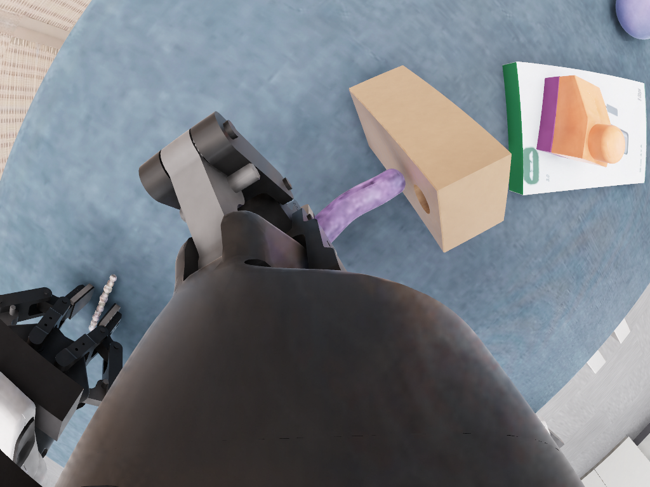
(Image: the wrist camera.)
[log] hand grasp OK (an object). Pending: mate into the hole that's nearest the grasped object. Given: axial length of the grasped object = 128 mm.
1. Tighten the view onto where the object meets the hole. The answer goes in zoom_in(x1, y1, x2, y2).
zoom_in(310, 100, 460, 250)
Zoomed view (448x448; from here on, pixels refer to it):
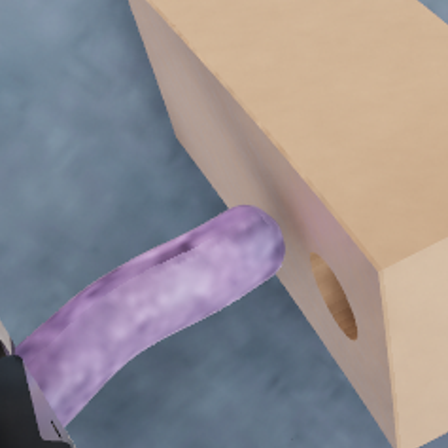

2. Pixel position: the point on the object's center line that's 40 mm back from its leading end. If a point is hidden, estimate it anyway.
(93, 335)

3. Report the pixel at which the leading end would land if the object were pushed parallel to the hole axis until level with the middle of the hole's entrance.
(288, 223)

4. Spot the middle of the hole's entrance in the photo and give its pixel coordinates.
(333, 296)

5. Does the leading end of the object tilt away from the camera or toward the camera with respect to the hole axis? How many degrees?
Away, 11°

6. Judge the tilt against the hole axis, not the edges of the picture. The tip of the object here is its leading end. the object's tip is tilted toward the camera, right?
no

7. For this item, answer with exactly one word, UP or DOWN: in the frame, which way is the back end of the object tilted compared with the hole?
DOWN

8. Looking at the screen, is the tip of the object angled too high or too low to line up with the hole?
Too high

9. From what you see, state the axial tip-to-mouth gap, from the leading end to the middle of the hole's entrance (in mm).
2.5 mm

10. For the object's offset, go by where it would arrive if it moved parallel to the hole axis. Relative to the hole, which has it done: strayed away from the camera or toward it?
away

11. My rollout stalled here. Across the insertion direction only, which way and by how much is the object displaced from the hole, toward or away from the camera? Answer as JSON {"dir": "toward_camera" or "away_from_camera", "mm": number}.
{"dir": "away_from_camera", "mm": 7.0}

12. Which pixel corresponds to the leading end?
(276, 229)

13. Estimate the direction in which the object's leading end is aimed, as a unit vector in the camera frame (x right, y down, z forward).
[0.86, -0.51, 0.09]

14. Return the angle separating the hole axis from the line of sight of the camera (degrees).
77°
